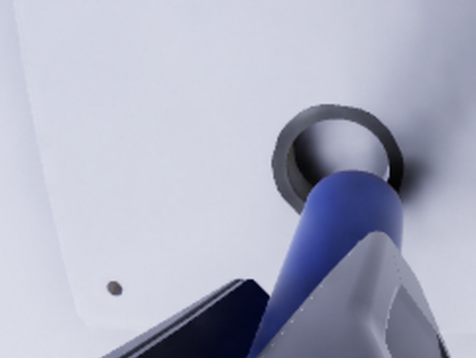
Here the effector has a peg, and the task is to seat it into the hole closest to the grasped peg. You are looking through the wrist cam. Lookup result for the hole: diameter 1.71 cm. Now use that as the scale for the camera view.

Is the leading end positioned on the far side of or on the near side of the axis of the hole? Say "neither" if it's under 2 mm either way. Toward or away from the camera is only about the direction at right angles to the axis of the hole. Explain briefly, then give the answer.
Leading end at (354, 214), hole at (337, 168)
Gap along the axis ≈ 6.5 mm
Pushed straight in, it lands at (357, 198)
Its miss has a component of 24.6 px to the far side
Scale that way ≈ 5.53 px/mm
Offset = 24.6 / 5.53 = 4.4 mm
Answer: far side
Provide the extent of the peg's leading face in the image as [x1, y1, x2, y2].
[305, 168, 403, 258]
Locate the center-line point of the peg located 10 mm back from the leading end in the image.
(348, 243)
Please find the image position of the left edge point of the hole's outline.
(286, 156)
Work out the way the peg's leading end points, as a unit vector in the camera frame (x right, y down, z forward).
[0.13, -0.28, 0.95]
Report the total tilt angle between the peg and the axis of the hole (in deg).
1 deg
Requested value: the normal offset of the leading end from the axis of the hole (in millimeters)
6.2 mm
